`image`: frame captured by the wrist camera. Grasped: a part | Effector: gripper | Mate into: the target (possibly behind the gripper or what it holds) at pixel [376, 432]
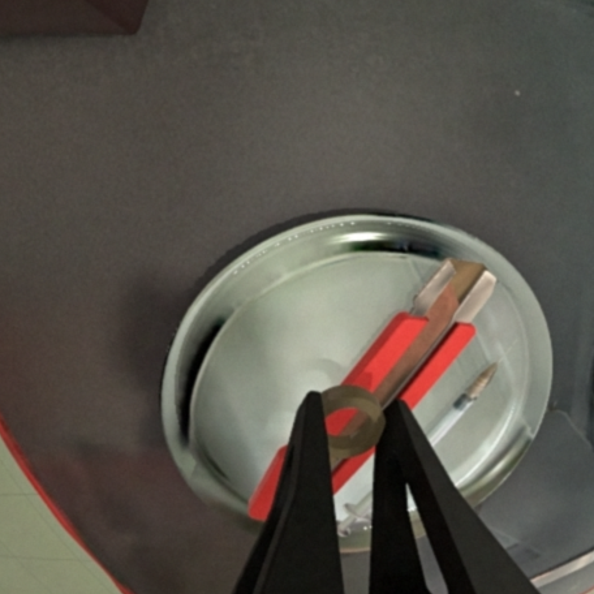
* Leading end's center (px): [343, 415]
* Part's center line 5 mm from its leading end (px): [345, 425]
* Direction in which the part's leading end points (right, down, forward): [-0.18, -0.38, 0.91]
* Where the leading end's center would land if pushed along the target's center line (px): [336, 394]
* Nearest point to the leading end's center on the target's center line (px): [385, 453]
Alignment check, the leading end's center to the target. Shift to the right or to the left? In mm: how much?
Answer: Right, 8.8 mm
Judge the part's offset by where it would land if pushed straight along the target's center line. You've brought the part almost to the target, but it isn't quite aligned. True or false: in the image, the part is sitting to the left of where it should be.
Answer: True
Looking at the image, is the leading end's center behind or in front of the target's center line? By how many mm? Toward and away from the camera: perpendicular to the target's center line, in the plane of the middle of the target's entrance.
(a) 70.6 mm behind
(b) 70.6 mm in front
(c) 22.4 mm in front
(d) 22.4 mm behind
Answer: c
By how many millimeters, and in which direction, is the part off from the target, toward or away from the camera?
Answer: 22.4 mm toward the camera
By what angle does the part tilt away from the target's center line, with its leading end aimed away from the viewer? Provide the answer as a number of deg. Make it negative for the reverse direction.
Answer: 1
